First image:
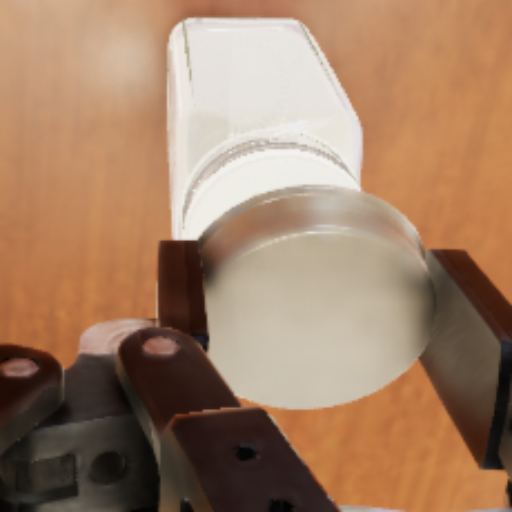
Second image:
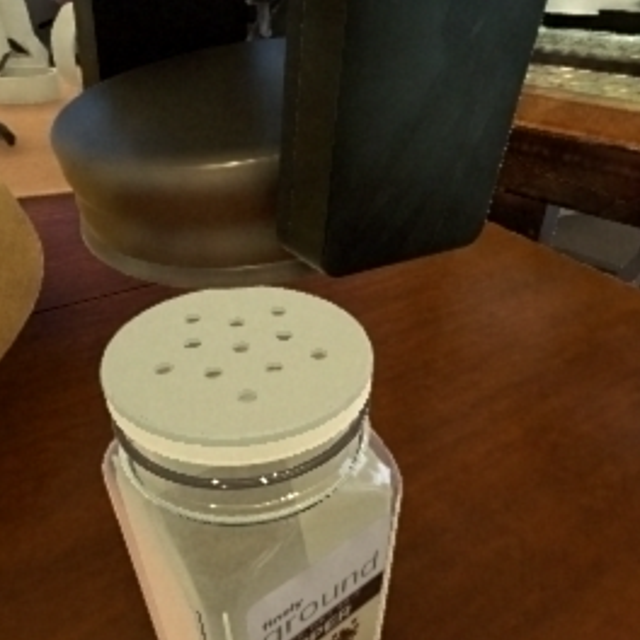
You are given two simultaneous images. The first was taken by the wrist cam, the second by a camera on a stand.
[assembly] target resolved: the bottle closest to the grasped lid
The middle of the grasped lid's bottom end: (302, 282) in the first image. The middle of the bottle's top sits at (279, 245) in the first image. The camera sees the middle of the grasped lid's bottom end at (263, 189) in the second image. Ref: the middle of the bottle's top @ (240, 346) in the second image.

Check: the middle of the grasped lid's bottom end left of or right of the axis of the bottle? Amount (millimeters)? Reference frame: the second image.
Right, 5 mm

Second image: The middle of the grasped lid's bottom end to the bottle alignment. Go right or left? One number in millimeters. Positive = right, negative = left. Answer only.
-5

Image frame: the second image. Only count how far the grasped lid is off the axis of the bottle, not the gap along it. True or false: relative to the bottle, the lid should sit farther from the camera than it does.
False

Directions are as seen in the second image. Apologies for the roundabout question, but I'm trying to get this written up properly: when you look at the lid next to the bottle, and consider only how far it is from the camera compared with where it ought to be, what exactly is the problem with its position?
It's too far from the camera

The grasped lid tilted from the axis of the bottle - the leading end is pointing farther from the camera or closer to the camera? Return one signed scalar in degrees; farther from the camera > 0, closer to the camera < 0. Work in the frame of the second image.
6

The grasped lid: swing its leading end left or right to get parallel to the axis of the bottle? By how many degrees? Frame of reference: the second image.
Left, 8°

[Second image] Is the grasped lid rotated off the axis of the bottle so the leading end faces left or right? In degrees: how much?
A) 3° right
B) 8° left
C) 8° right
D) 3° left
C
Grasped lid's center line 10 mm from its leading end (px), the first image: (310, 319)
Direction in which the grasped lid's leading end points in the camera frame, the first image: [0.00, -0.56, 0.83]
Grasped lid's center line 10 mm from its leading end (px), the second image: (247, 104)
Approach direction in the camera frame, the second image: [-0.03, 0.79, 0.62]
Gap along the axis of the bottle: 23 mm
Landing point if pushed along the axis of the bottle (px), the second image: (270, 339)
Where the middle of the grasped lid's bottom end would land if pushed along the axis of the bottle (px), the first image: (285, 224)
